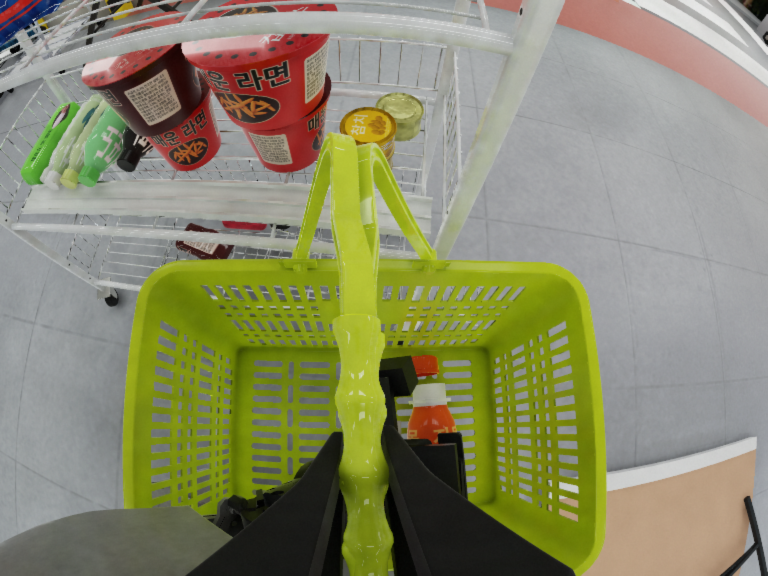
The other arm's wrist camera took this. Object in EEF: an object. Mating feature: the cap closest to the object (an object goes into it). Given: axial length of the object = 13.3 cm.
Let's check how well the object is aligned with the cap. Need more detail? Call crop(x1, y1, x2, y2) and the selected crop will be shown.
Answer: crop(390, 340, 500, 450)
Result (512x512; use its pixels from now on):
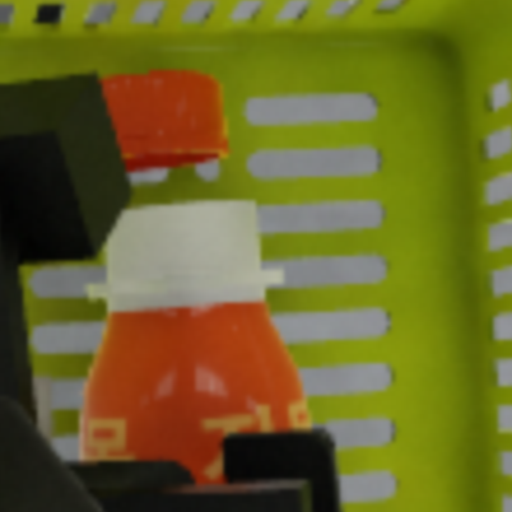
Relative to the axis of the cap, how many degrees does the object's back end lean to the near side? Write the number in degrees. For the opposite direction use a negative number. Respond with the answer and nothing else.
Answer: -0.4
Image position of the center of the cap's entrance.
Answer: [143, 162]
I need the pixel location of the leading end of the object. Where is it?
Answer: [179, 208]
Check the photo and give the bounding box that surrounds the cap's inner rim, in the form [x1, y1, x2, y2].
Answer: [64, 151, 221, 173]
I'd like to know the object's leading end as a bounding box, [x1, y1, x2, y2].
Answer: [103, 200, 255, 216]
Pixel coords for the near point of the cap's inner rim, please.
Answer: [141, 154]
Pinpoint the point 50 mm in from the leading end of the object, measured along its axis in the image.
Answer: [194, 431]
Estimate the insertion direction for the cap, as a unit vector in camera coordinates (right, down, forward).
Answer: [-0.07, -0.94, 0.34]
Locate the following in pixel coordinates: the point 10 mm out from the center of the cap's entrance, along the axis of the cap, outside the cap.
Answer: [147, 206]
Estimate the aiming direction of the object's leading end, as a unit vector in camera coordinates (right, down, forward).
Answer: [-0.05, -0.94, 0.33]
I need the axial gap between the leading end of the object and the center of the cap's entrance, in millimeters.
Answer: 11.7 mm
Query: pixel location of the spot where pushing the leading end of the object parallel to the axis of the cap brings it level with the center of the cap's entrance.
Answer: [174, 157]
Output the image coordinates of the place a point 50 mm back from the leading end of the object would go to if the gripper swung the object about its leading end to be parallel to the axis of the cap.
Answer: [198, 431]
